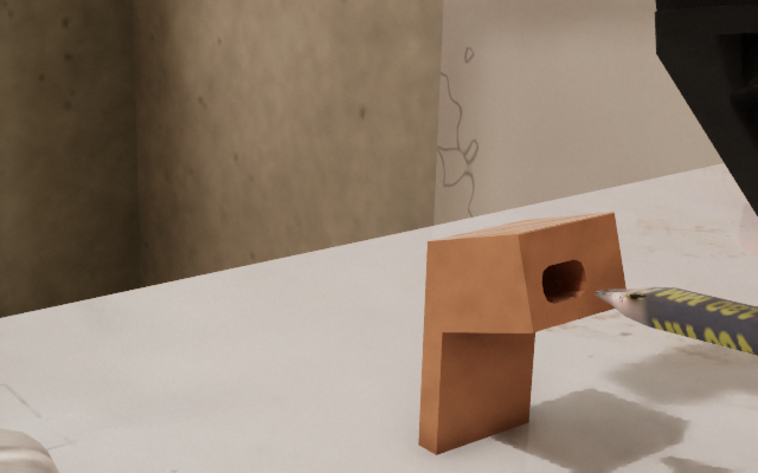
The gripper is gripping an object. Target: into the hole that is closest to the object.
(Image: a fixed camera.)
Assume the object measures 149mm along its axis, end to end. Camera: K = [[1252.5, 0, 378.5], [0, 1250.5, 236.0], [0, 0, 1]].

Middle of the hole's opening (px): (564, 281)
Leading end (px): (601, 292)
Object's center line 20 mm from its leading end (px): (667, 309)
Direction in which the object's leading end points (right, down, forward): [-0.61, -0.15, 0.77]
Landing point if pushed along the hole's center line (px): (588, 292)
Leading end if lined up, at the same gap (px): (576, 281)

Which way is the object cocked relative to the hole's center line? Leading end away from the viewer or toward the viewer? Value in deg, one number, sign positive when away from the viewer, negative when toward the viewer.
-2

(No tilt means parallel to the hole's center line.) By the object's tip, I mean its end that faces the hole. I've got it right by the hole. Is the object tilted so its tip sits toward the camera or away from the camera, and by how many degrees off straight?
Tip toward the camera, 2°

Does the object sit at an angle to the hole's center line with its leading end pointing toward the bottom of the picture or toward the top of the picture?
Up

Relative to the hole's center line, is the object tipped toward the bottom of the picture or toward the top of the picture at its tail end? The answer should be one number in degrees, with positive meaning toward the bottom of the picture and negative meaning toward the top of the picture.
12

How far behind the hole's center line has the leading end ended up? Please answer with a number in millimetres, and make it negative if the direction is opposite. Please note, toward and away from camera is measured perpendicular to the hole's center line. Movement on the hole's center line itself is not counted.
8.0

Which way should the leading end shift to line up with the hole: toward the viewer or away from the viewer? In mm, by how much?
8.0 mm toward
